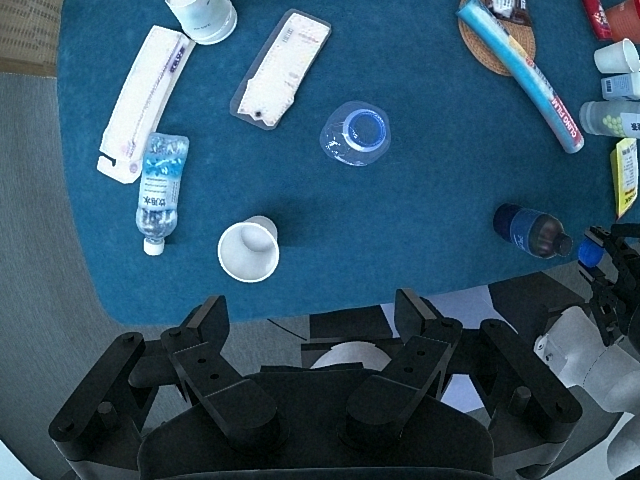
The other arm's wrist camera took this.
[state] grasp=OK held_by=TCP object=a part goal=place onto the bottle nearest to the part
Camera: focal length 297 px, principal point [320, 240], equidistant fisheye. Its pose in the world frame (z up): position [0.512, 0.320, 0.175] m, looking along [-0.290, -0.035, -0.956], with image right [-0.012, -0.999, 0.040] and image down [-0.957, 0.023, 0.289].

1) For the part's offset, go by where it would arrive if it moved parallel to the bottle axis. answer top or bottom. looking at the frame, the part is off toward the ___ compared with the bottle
top
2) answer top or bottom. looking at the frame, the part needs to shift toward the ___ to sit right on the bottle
bottom
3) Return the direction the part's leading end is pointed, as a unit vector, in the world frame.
[0.14, -0.21, -0.97]
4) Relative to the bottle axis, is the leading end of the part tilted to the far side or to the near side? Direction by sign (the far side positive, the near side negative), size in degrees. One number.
9
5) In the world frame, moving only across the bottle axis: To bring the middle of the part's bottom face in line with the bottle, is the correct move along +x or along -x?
-x
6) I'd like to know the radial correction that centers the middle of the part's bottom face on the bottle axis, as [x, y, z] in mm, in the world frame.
[-9.5, -2.5, 0.0]
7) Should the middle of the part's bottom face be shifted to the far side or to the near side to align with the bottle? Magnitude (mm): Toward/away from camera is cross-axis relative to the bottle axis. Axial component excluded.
Hard to tell from this view: somewhere between 2.0 mm to the near side and 9.0 mm to the far side. I'd look again from closer, or from another side.
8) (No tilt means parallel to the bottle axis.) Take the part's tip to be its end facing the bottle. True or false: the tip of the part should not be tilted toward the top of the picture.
True
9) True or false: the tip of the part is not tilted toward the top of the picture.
False
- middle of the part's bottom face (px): [588, 249]
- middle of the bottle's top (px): [566, 246]
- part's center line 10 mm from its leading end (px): [593, 253]
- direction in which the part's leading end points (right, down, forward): [0.17, -0.42, 0.89]
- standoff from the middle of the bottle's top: 38.9 mm
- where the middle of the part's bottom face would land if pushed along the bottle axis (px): [567, 239]
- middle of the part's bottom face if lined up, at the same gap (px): [587, 256]
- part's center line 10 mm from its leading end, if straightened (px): [594, 251]
